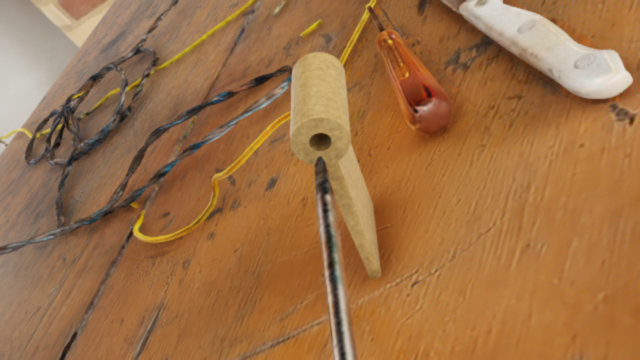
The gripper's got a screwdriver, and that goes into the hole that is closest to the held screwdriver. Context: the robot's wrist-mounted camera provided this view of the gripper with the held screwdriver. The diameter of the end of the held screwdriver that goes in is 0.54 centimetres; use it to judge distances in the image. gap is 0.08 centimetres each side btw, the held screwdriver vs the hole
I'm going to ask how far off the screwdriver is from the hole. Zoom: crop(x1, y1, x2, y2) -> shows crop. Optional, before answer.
crop(260, 100, 370, 210)
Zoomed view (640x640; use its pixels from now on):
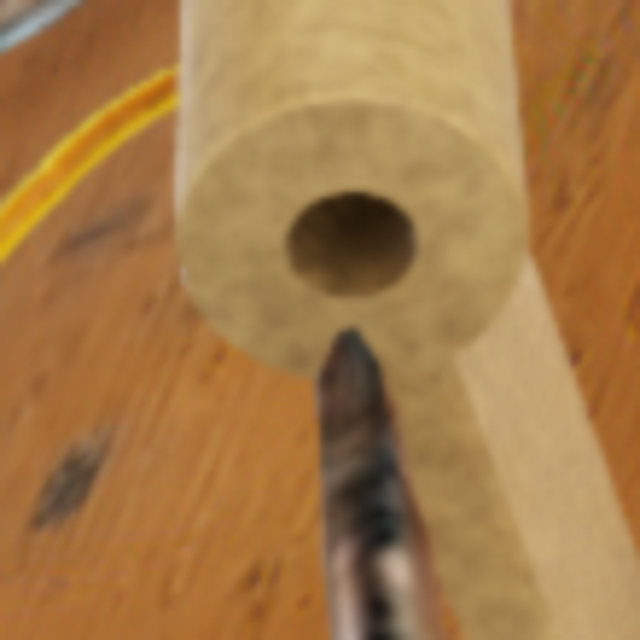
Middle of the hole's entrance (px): (352, 245)
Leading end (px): (349, 334)
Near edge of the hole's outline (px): (350, 191)
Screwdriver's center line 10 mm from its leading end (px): (365, 457)
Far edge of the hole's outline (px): (353, 298)
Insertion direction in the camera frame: [-0.02, -0.63, 0.78]
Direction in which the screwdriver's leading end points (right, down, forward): [-0.08, -0.64, 0.76]
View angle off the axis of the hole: 36 degrees
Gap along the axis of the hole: 7.9 mm
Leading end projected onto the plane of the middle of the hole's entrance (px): (346, 245)
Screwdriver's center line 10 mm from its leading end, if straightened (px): (352, 454)
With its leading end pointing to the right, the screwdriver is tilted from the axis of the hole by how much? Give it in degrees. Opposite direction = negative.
-4
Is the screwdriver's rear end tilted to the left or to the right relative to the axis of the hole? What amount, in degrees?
4 degrees right
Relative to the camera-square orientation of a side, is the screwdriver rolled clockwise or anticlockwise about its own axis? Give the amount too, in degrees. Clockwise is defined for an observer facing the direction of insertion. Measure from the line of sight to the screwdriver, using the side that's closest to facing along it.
12 degrees anticlockwise
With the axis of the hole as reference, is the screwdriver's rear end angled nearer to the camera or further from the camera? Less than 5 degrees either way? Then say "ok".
ok
